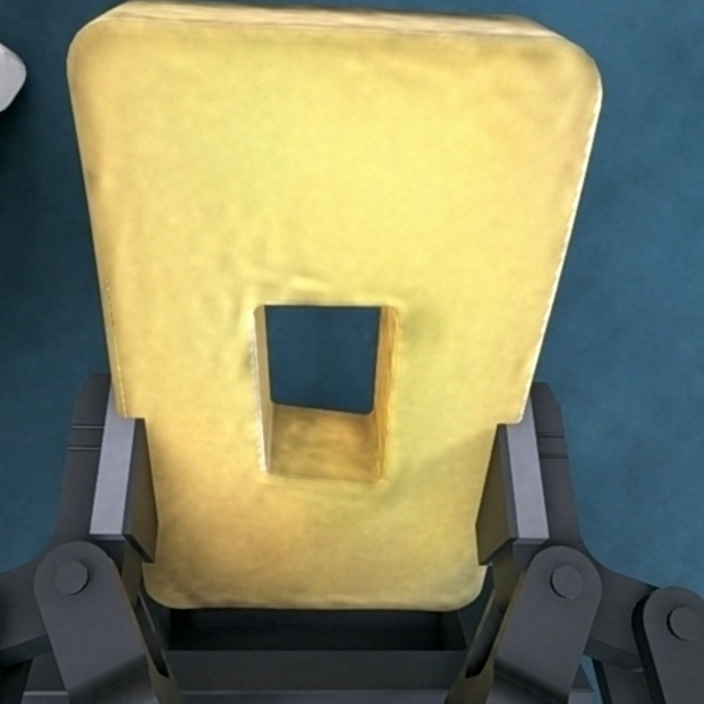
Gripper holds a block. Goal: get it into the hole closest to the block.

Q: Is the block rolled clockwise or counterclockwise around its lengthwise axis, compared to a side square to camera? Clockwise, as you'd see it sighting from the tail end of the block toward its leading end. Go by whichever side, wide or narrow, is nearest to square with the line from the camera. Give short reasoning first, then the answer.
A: Across its leading end, its midline runs from [172, 568] to [452, 570]
Square to the camera, that would run from [173, 564] to [453, 575]
So it's rolled about 2° counterclockwise
=> counterclockwise

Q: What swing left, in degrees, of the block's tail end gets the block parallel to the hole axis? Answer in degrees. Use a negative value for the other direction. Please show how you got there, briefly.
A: Leading end at [314, 569]
50 mm back along its center line: [321, 392]
If it were straight, that would be at [325, 372]
The difference has a component of 2.0 px left
At about 5.09 px/mm, that's 2.0 / 5.09 = 0.4 mm
Its tail end leans asin(0.4 / 50) = 0° that way
=> 0

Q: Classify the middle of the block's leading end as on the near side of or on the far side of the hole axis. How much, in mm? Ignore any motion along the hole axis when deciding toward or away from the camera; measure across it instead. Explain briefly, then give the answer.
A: Leading end at [314, 569], hole at [311, 611]
Gap along the axis ≈ 16.4 mm
Pushed straight in, it lands at [311, 623]
Its miss has a component of 12.7 px to the near side
Scale that way ≈ 2.9 px/mm
Offset = 12.7 / 2.9 = 4.4 mm
=> 4.4 mm to the near side

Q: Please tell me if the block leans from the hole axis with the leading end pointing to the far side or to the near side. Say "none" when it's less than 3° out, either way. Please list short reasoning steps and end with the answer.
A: If it were straight, the block would be seen about 51° from end-on
It's seen about 42° from end-on
Its tail end leans 51 - 42 = 9° to the near side, so its leading end points to the far side
=> far side

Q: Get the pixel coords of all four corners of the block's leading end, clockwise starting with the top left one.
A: [180, 529], [444, 532], [462, 614], [163, 613]

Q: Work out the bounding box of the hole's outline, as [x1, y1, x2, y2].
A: [152, 575, 468, 650]

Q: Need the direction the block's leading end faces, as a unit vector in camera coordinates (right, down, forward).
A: [-0.04, 0.82, 0.57]
